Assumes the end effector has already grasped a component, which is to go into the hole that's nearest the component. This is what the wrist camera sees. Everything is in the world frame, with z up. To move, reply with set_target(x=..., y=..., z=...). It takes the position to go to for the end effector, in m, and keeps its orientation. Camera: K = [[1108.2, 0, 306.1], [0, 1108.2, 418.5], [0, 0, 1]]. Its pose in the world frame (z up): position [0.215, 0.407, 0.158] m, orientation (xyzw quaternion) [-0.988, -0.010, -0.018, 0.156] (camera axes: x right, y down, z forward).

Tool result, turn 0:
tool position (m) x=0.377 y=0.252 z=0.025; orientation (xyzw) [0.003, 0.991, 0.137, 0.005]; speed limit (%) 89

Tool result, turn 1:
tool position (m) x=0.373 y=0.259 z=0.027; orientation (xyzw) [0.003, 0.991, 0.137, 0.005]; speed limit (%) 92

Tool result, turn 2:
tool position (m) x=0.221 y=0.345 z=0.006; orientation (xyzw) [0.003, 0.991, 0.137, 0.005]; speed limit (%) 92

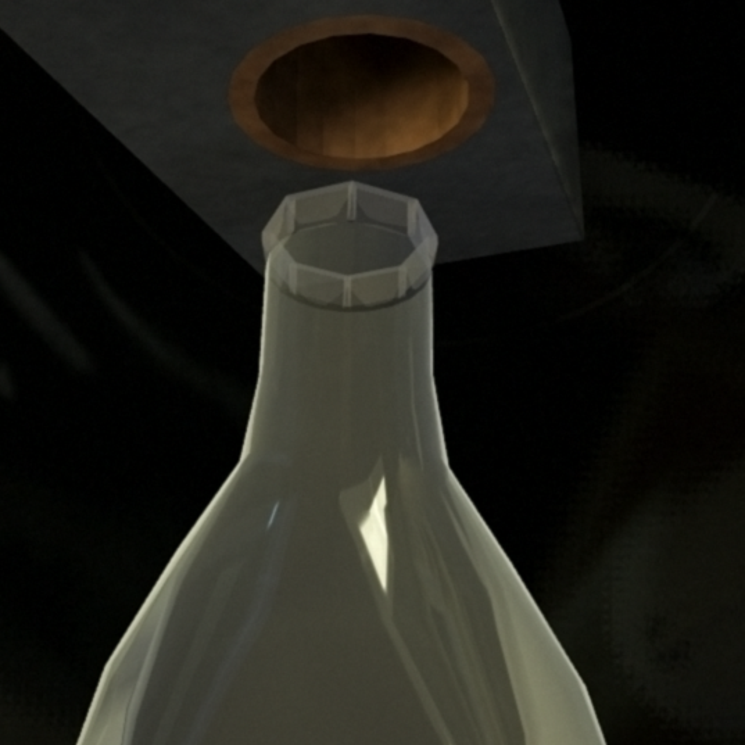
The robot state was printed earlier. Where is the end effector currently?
x=0.221 y=0.345 z=0.006

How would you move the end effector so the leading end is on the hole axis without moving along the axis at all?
set_target(x=0.222, y=0.345, z=0.016)
